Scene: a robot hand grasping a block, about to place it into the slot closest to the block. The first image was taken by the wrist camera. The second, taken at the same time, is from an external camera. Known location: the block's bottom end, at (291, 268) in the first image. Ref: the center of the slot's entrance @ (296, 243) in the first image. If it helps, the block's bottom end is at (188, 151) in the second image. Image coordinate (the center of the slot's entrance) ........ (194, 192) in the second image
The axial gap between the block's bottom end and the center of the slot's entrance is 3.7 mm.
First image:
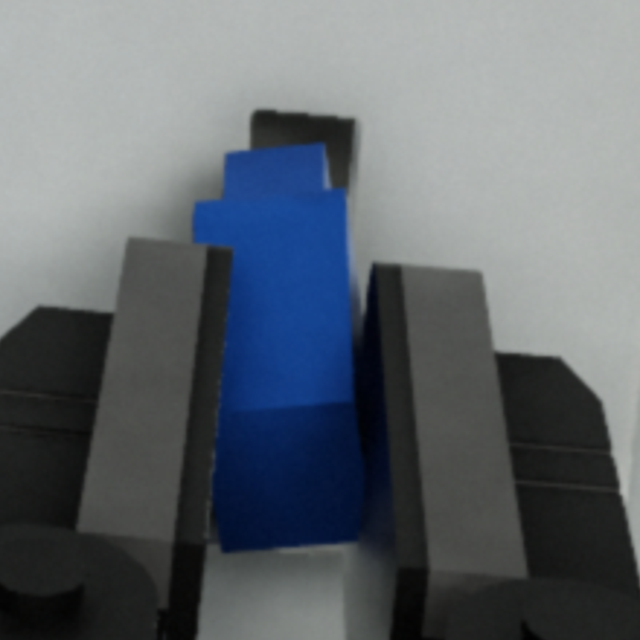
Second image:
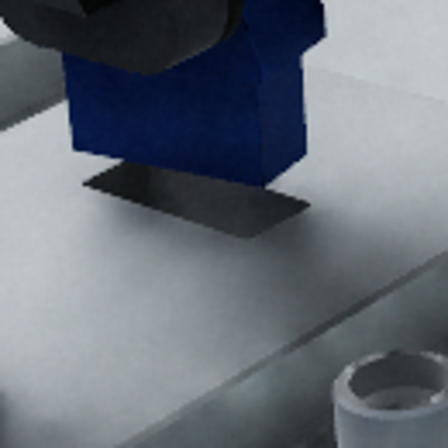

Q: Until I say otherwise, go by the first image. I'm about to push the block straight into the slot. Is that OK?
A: Not yet. Twist the block 10 degrees clockwise, as seen from its tail end. Then slide it straight in.

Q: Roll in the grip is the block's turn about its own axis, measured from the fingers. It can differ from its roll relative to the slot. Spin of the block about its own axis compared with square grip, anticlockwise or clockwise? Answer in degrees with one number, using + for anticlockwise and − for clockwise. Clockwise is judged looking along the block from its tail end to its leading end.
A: 12
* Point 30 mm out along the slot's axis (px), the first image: (286, 472)
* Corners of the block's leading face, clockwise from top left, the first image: (225, 152), (324, 142), (356, 382), (260, 390)
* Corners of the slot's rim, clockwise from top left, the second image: (80, 184), (143, 150), (313, 200), (249, 237)
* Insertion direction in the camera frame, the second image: [0.15, 0.83, 0.53]
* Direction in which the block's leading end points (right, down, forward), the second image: [0.12, 0.83, 0.54]
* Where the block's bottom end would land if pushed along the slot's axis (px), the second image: (193, 193)
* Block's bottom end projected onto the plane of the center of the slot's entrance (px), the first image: (292, 244)

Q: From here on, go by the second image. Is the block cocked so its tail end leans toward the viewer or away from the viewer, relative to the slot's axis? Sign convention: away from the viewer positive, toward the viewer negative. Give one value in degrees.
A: -1

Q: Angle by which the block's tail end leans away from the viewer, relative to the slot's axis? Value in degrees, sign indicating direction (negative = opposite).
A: -1

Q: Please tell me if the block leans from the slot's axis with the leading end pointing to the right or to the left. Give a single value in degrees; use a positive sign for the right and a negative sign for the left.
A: -1
